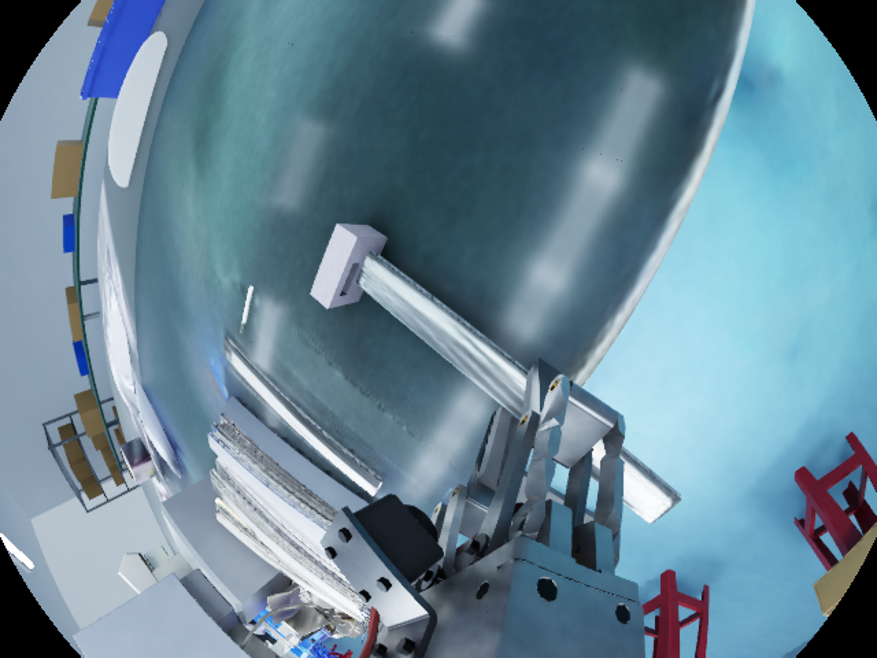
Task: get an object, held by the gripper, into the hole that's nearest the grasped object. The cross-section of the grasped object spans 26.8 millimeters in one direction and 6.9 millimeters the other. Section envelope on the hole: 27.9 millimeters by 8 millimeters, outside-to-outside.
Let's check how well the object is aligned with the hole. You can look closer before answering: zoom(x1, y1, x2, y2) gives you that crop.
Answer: zoom(300, 200, 490, 390)
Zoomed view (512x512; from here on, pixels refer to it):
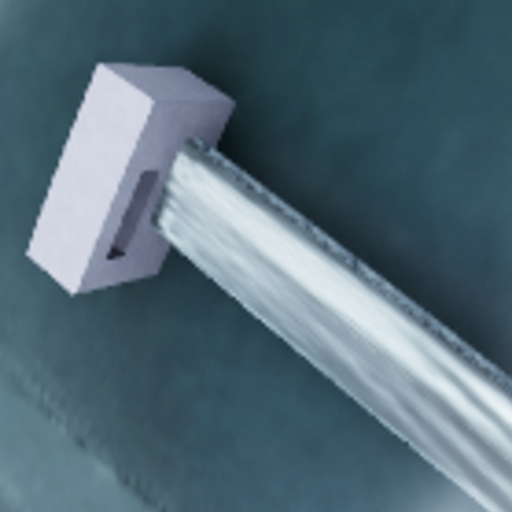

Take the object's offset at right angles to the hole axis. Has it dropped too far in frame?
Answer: No

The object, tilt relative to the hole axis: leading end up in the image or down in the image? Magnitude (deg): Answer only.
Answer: Up, 2°

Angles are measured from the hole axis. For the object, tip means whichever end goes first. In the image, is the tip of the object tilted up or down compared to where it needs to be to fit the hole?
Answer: up

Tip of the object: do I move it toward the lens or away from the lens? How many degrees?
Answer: Toward the lens, 4°

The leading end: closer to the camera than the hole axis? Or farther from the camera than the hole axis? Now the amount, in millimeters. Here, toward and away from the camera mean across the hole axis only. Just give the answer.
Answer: Farther, 2.6 mm

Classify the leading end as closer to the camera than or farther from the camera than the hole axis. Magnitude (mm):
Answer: Farther, 2.6 mm
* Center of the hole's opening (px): (132, 215)
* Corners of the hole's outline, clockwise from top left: (142, 170), (161, 168), (124, 256), (105, 260)
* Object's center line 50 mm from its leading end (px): (307, 288)
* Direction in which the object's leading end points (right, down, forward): [-0.74, -0.60, 0.30]
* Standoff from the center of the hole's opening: 2.6 mm
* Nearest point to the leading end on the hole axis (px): (139, 220)
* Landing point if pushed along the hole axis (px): (167, 176)
